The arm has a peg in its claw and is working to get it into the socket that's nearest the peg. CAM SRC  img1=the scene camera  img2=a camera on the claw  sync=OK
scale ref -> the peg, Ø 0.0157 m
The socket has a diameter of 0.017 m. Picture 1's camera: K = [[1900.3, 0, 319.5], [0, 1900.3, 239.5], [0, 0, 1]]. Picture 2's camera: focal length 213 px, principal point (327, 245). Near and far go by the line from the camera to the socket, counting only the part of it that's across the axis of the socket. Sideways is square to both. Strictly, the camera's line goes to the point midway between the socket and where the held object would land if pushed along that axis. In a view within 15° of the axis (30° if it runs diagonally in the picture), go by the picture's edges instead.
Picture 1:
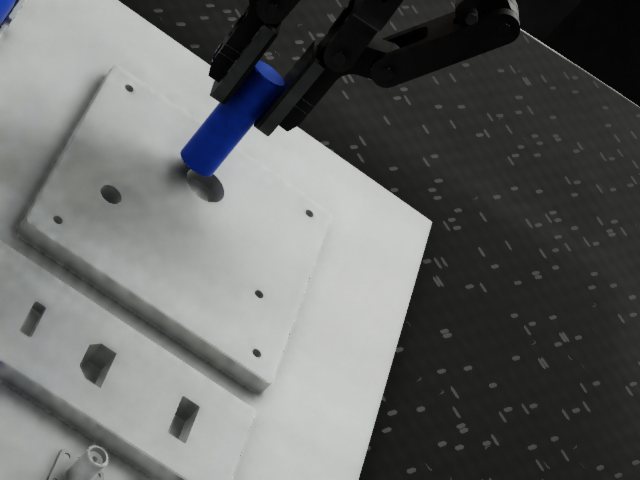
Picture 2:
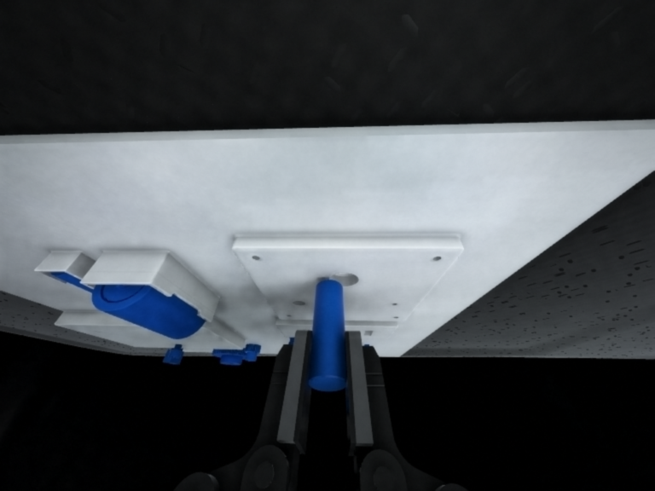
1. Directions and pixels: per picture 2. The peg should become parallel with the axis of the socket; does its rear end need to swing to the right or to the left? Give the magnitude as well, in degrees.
left, 1°
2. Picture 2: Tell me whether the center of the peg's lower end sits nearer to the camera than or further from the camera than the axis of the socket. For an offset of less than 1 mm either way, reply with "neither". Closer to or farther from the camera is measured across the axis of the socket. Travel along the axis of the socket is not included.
neither
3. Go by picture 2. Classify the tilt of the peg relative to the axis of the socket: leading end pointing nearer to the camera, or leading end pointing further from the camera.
further
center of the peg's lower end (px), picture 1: (195, 163)
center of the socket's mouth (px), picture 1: (205, 184)
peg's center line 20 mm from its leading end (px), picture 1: (225, 127)
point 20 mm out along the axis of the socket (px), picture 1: (231, 154)
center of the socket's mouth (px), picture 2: (343, 280)
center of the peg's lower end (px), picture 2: (329, 288)
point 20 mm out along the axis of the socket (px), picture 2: (344, 313)
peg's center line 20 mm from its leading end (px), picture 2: (328, 319)
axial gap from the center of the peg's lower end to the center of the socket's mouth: 5.5 mm
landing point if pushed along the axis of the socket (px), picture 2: (329, 279)
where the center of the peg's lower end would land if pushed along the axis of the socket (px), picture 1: (188, 172)
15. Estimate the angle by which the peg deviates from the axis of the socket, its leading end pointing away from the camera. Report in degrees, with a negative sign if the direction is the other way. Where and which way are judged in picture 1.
-15
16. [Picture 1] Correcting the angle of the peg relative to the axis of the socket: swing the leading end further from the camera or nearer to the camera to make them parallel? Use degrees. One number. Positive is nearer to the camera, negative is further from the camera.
-15
